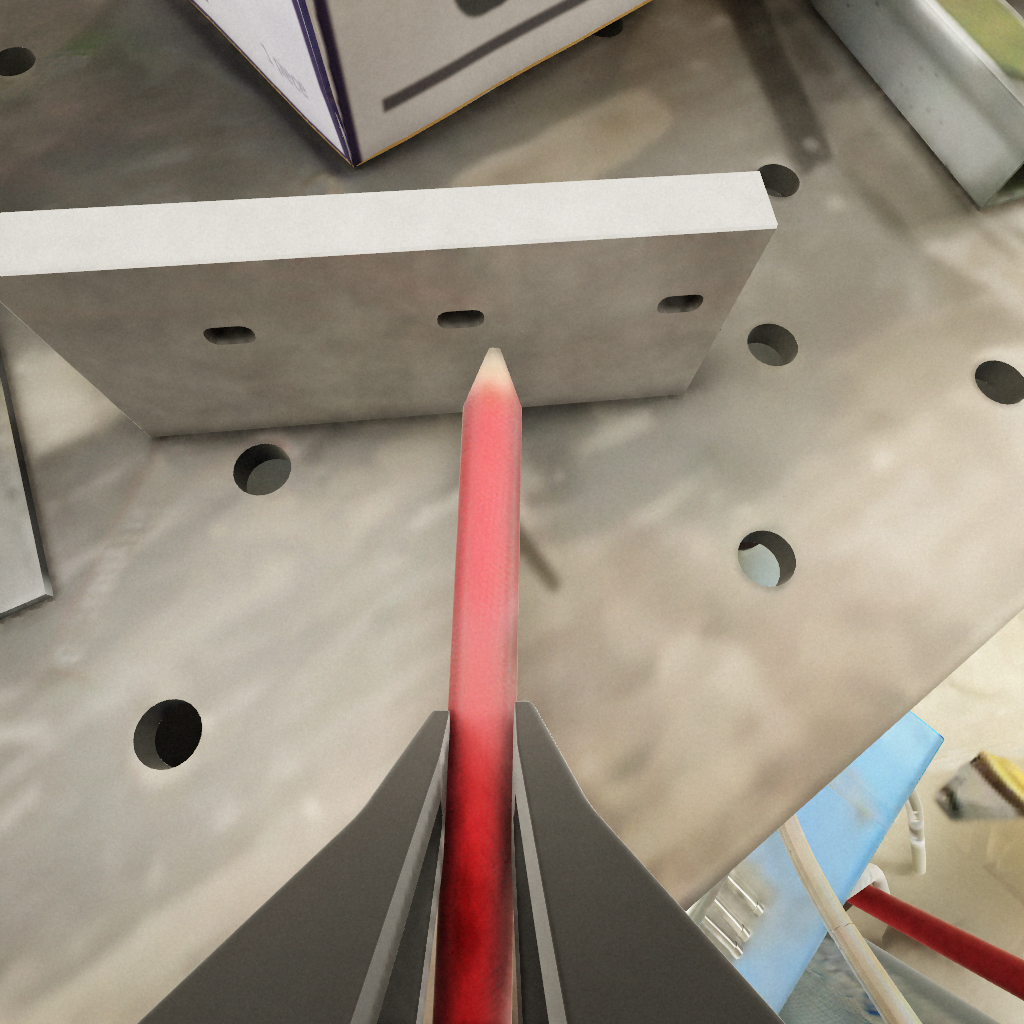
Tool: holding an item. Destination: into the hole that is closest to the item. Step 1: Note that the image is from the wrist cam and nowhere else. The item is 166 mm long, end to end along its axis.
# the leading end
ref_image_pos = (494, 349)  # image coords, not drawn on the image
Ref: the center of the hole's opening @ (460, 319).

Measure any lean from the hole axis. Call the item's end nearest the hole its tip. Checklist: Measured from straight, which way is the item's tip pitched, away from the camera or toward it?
The tip is pitched 2° toward the camera.
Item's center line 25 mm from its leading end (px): (491, 451)
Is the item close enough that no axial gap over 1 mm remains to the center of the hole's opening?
No
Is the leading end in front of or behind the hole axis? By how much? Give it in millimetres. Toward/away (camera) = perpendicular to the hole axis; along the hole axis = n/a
Behind, 1 mm
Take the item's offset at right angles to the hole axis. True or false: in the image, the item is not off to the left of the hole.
True
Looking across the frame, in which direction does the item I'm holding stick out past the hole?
To the right.
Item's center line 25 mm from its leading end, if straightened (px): (506, 448)
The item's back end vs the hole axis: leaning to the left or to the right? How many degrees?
Left, 8°
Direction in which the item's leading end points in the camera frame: [0.02, -0.95, 0.31]
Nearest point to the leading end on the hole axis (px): (464, 350)
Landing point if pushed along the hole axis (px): (490, 318)
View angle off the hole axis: 52°
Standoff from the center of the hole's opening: 8 mm
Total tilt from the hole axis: 8°
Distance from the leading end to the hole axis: 7 mm
